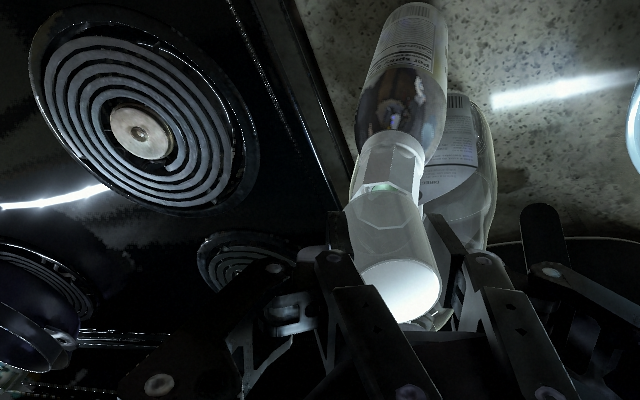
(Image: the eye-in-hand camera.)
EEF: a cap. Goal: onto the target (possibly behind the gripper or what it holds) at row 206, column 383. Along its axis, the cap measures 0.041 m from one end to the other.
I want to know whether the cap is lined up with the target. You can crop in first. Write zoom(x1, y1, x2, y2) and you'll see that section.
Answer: zoom(290, 140, 470, 320)
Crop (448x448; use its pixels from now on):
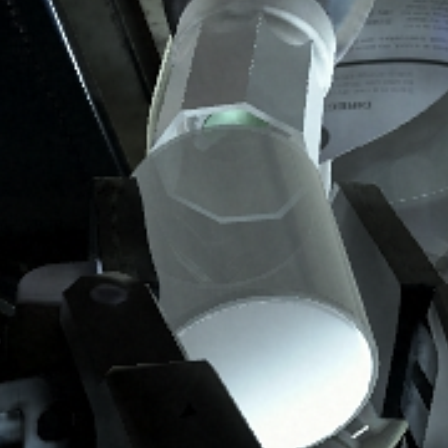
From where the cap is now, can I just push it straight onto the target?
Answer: Not yet. Tilt the cap's back end 14° to the left and 10° further from the camera, pivoting on its leading end. Then slide it straight on.
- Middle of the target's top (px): (232, 165)
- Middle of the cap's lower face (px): (222, 210)
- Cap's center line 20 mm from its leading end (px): (239, 286)
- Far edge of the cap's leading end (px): (212, 288)
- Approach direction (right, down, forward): [0.23, -0.66, 0.72]
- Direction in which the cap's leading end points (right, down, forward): [-0.02, -0.55, 0.84]
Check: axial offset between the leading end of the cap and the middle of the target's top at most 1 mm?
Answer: No
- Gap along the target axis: 10.0 mm
